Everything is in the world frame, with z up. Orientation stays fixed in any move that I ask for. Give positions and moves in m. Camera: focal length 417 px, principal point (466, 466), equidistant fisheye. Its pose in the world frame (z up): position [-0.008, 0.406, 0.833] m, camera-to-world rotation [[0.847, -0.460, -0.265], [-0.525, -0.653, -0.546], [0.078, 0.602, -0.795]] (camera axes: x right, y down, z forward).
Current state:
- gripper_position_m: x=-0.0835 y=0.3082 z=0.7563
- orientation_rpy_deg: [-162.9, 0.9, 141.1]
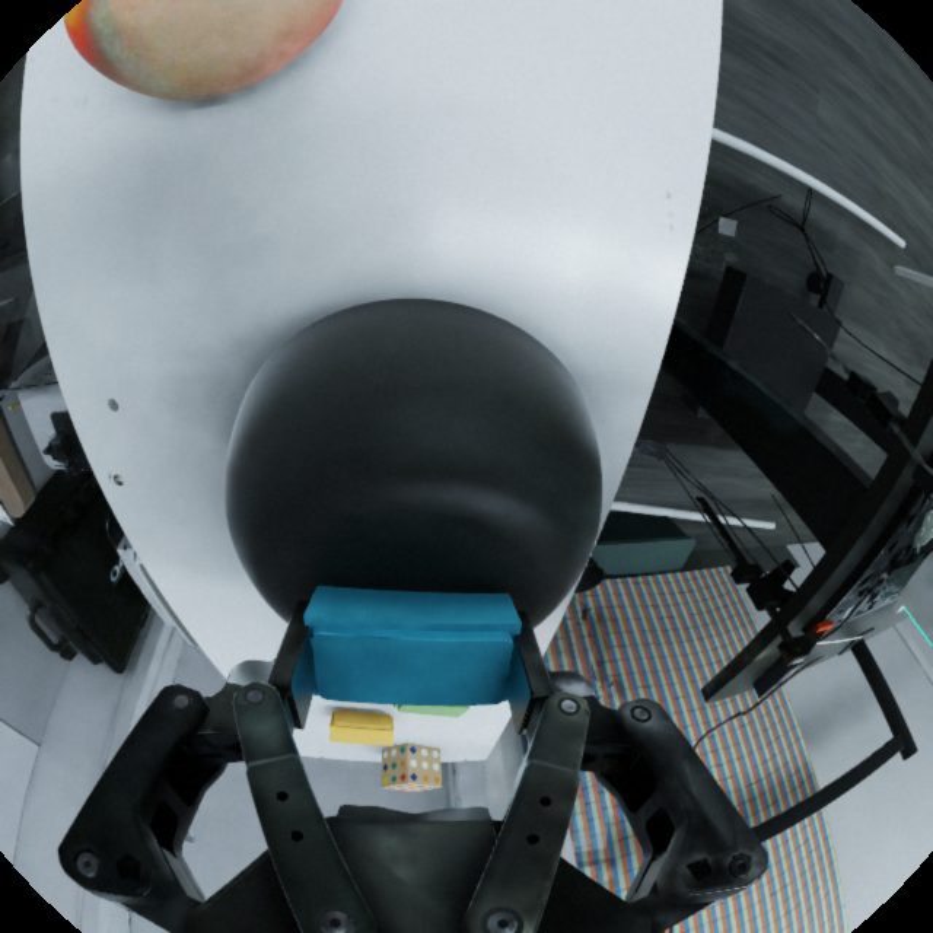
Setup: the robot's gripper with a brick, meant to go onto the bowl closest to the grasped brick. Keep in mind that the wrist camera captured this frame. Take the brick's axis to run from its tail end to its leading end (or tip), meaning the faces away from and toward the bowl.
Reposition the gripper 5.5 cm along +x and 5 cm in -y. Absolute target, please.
x=-0.0285 y=0.2582 z=0.7563
